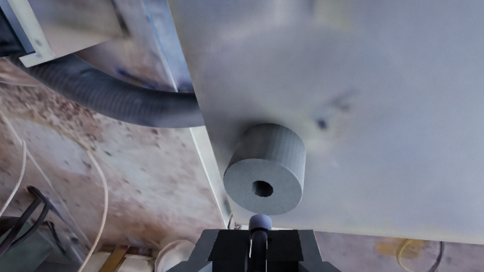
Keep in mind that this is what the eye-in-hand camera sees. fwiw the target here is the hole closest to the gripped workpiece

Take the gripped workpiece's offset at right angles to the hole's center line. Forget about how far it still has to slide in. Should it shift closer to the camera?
No
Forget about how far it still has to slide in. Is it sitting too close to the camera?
Yes
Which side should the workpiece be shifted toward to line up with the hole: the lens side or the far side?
the far side
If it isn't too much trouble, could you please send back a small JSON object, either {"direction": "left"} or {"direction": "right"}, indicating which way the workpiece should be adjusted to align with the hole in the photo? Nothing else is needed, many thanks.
{"direction": "left"}
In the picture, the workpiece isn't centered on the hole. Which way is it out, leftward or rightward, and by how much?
Rightward, 3 mm
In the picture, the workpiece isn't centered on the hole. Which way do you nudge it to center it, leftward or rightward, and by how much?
Leftward, 3 mm
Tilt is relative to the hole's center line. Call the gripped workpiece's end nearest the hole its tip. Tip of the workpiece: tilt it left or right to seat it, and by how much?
Right by 9°
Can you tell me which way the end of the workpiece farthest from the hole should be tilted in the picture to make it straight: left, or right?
Left
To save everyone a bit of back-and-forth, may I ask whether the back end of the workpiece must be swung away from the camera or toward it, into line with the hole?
Away
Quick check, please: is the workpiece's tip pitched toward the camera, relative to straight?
No
